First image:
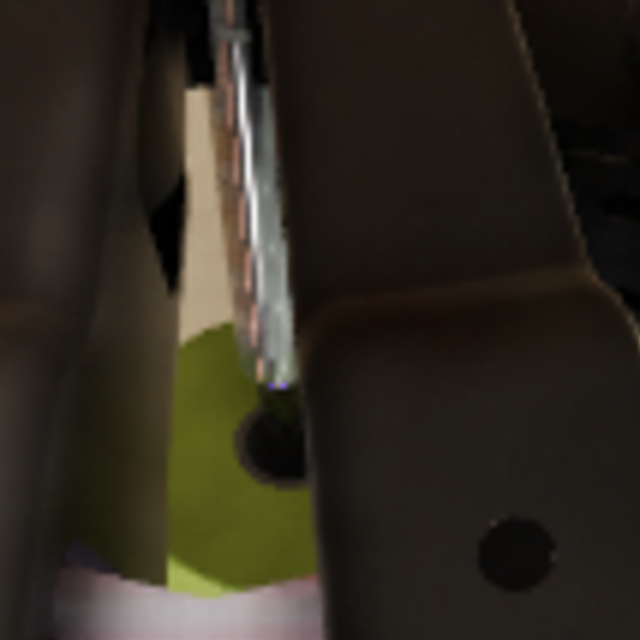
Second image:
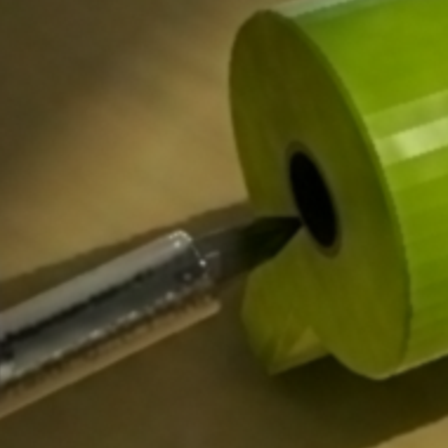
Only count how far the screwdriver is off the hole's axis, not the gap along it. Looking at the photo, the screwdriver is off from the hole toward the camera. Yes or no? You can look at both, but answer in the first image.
No
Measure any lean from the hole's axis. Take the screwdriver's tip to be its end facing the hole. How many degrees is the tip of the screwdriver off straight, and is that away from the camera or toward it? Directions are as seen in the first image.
8°, toward the camera
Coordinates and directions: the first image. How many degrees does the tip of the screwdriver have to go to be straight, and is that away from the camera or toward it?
8°, away from the camera
